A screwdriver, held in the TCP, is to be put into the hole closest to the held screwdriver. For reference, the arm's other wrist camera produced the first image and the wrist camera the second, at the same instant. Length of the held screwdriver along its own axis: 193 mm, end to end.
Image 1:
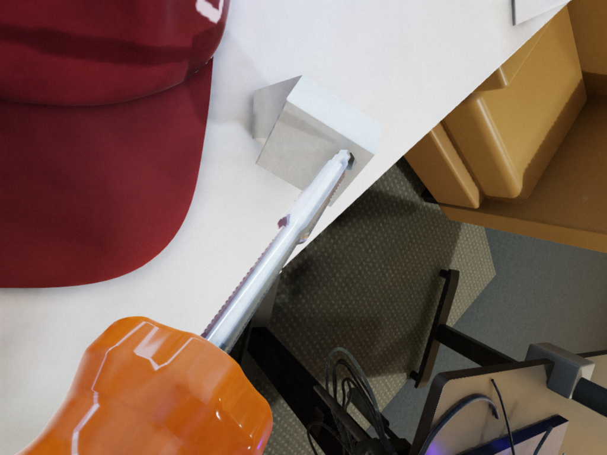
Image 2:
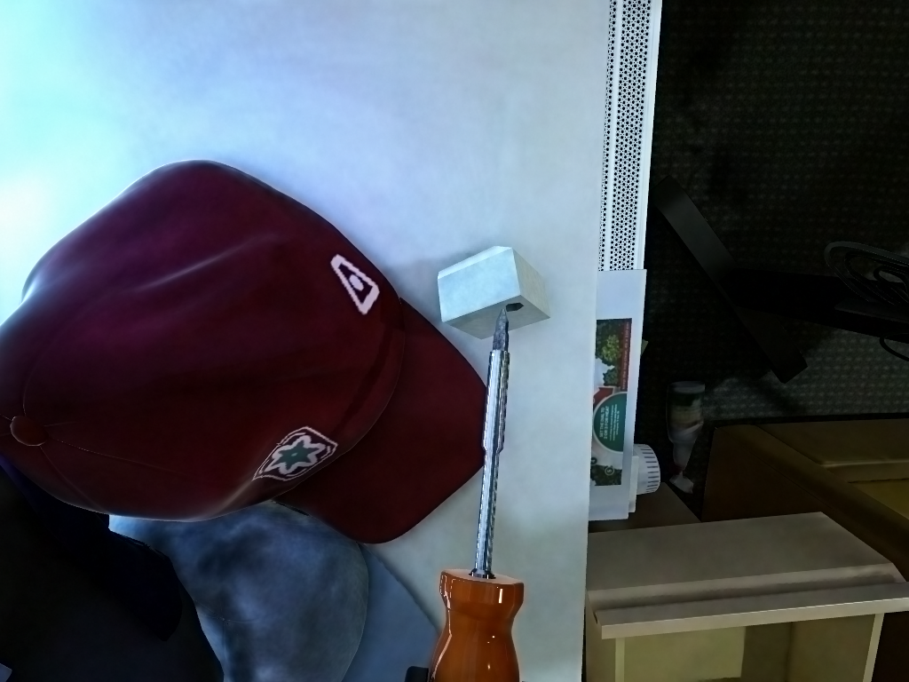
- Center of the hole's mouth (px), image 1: (345, 160)
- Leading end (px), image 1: (347, 150)
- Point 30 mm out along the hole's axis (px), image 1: (329, 207)
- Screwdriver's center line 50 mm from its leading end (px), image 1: (307, 209)
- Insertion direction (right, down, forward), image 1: [0.27, -0.70, 0.66]
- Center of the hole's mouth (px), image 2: (512, 307)
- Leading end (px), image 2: (503, 309)
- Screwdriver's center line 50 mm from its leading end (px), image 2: (494, 418)
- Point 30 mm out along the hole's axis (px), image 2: (523, 368)
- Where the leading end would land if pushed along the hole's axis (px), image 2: (502, 304)
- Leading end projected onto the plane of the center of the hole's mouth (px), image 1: (348, 147)
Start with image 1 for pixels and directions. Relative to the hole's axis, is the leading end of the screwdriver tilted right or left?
Right
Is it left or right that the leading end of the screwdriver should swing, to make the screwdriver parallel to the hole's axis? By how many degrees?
Left, 6 deg
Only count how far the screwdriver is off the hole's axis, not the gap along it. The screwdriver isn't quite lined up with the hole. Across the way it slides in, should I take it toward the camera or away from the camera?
away
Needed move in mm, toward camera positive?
-6.8 mm
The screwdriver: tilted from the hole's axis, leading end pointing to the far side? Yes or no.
Yes
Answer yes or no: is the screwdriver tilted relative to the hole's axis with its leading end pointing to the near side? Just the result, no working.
No
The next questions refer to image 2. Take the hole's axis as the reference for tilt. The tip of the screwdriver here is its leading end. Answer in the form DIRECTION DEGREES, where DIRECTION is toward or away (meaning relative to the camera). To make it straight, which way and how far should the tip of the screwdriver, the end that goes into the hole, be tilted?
toward 5
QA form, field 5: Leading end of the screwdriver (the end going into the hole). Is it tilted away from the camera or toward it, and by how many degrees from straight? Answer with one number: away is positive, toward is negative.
5°
